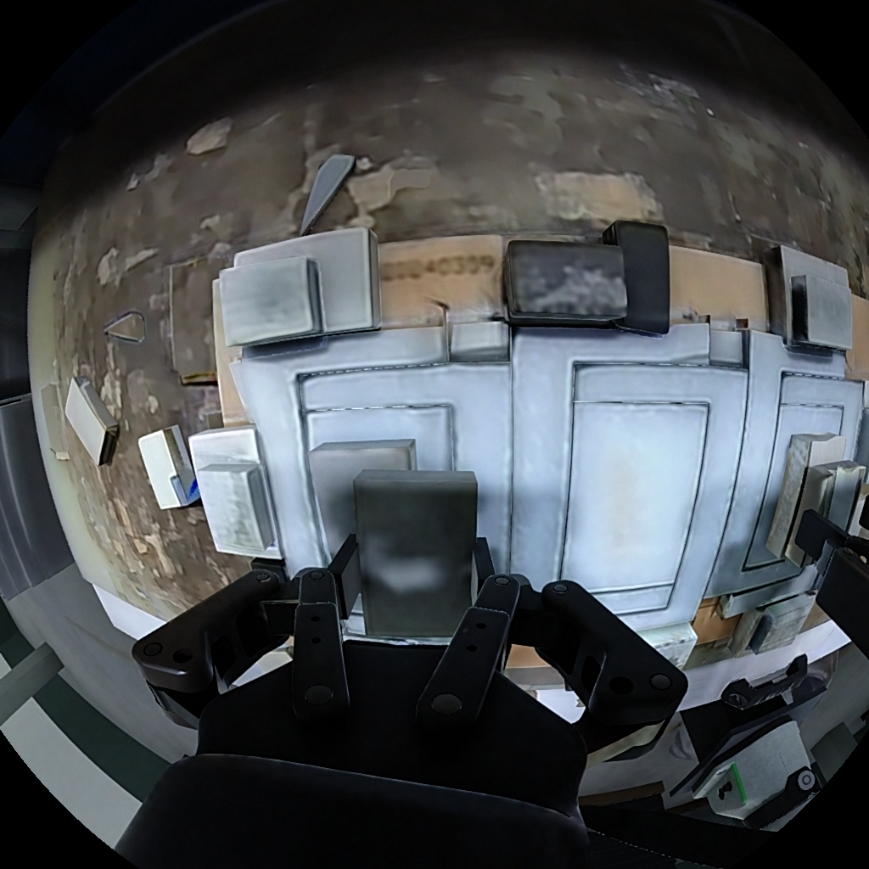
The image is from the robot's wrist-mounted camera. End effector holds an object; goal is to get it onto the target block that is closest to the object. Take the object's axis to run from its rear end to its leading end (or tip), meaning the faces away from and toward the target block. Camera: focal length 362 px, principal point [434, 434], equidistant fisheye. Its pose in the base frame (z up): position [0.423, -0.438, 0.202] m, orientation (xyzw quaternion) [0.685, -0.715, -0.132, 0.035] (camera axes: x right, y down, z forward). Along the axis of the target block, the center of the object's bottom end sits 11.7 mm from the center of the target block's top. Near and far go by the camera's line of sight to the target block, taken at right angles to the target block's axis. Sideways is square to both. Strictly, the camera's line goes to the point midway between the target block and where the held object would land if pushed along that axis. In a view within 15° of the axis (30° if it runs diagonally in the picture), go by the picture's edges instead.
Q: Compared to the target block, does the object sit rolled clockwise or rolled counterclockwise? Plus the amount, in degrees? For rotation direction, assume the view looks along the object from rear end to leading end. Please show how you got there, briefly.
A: Across its leading end, its midline runs from [366, 548] to [473, 550]
Matched to the target block, that would run from [366, 550] to [473, 548]
So it's rolled about 3° clockwise
Answer: 3° clockwise
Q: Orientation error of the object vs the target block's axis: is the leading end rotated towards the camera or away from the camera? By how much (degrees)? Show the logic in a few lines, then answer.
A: If it were straight, the object would be seen about 34° from end-on
It's seen about 27° from end-on
Its rear end leans 34 - 27 = 7° towards the camera, so its leading end points away from the camera
Answer: 7° away
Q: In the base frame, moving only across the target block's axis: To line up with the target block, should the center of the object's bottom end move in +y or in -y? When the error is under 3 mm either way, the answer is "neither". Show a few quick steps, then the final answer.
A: Move right ≈ -28.1 mm, along [-0.47, -0.88, 0.00]
Move away from the camera ≈ 8.6 mm, along [-0.88, 0.47, 0.00]
y: -28.1 × -0.88 + 8.6 × 0.47 = 28.8 mm
Answer: +y
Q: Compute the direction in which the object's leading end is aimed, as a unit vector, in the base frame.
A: [-0.09, 0.11, -0.99]
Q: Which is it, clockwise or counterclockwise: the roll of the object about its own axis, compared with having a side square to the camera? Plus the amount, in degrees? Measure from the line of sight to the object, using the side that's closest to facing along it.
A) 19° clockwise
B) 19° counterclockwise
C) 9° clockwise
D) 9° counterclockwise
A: D
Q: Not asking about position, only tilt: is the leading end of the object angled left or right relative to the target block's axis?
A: left
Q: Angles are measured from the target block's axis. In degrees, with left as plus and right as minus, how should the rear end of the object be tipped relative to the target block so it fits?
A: +3°
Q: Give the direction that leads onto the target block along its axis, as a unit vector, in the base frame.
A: [0.00, 0.00, -1.00]
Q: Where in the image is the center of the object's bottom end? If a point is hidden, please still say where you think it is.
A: [419, 550]
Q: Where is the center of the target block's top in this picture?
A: [366, 526]
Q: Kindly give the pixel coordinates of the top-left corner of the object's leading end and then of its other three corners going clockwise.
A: [361, 468], [475, 469], [470, 616], [371, 614]
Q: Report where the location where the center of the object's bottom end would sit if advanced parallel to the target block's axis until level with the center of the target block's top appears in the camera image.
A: [423, 538]
